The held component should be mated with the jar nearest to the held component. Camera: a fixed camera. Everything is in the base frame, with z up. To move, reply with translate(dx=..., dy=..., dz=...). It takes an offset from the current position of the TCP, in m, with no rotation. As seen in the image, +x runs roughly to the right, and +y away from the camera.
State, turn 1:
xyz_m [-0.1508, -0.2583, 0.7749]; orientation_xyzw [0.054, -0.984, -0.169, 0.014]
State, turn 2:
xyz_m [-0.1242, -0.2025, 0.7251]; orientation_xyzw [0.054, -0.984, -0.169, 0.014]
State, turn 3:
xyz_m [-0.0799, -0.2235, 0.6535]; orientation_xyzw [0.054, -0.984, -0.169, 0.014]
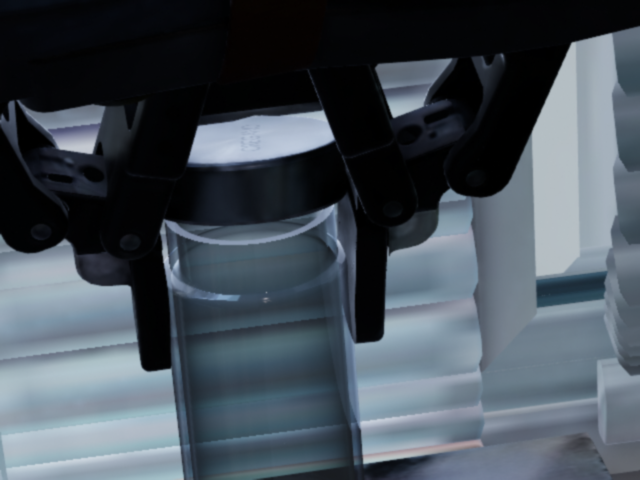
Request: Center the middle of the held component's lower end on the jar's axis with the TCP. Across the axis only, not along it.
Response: translate(dx=-0.0001, dy=0.0035, dz=0.0000)
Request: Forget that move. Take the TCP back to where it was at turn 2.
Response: translate(dx=-0.0443, dy=0.0210, dz=0.0716)
